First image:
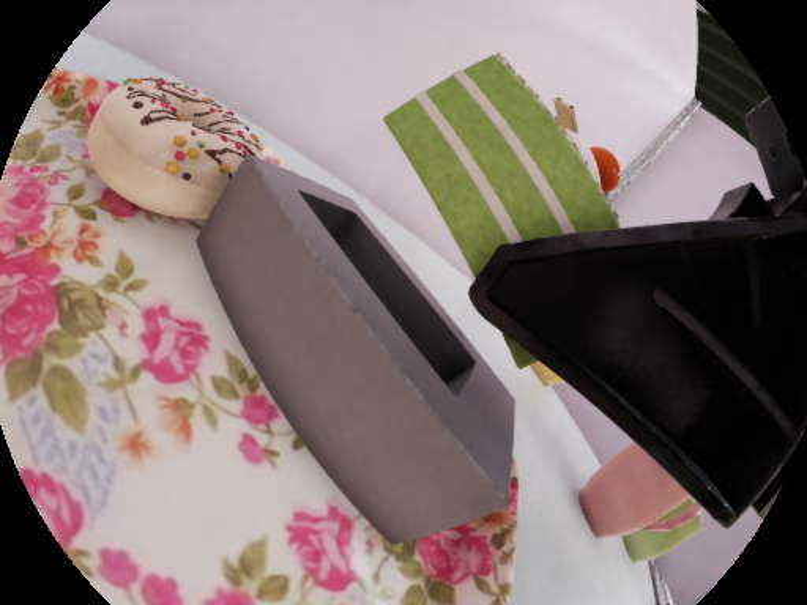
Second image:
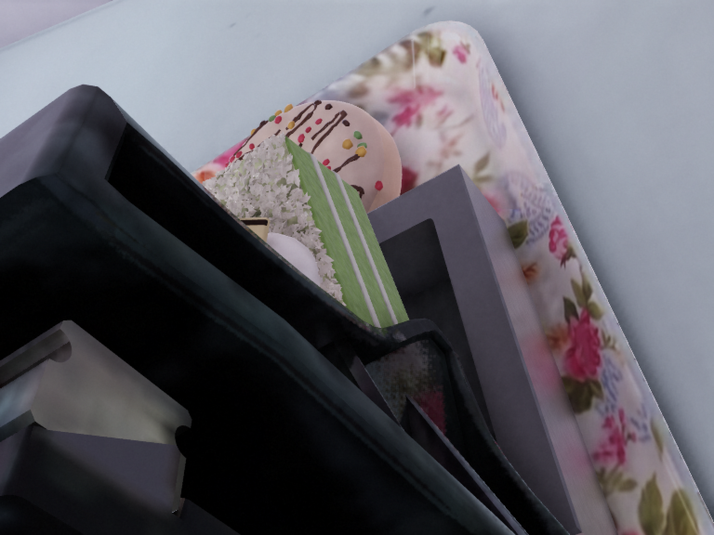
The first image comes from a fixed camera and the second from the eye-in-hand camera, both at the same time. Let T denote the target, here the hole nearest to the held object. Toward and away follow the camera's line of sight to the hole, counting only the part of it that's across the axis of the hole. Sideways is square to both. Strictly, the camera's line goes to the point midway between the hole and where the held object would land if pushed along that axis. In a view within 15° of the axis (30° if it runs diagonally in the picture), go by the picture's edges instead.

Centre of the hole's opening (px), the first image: (392, 280)
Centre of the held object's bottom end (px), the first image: (459, 237)
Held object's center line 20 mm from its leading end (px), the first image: (530, 199)
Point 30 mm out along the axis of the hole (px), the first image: (475, 204)
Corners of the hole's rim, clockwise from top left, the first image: (296, 189), (355, 212), (476, 362), (457, 399)
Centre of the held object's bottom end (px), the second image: (349, 331)
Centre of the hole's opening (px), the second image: (404, 344)
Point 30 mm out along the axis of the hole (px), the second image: (337, 291)
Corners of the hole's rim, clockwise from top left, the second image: (333, 267), (432, 215), (498, 446), (373, 495)
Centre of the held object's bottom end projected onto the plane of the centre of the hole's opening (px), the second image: (396, 366)
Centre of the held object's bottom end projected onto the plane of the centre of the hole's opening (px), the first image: (397, 293)

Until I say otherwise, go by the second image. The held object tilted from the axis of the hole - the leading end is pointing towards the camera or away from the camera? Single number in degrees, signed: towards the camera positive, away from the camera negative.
-12

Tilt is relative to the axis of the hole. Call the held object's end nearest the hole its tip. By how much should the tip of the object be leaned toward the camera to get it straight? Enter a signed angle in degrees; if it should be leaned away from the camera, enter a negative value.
12°

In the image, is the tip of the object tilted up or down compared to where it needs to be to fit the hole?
up

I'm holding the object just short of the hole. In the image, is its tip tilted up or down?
Up

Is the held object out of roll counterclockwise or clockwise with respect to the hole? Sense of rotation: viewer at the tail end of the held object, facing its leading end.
Counterclockwise
